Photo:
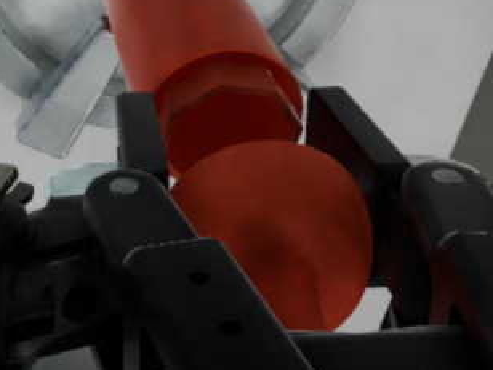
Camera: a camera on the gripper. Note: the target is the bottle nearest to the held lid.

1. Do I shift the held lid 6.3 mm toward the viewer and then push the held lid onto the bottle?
No. That move goes the wrong way. Tilt the held lid's tail end 8° away from the viewer, pivoting on its leading end. Shift the held lid 6.3 mm away from the viewer. Then slide it straight on.
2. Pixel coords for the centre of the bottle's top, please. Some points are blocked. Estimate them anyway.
(230, 143)
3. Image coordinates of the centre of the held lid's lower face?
(259, 231)
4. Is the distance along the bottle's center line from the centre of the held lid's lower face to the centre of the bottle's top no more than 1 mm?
no
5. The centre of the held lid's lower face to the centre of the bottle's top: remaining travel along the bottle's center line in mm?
30.1 mm
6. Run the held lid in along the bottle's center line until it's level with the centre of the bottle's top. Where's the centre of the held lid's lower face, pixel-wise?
(222, 120)
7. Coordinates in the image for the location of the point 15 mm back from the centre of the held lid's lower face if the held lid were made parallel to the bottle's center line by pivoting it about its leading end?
(283, 303)
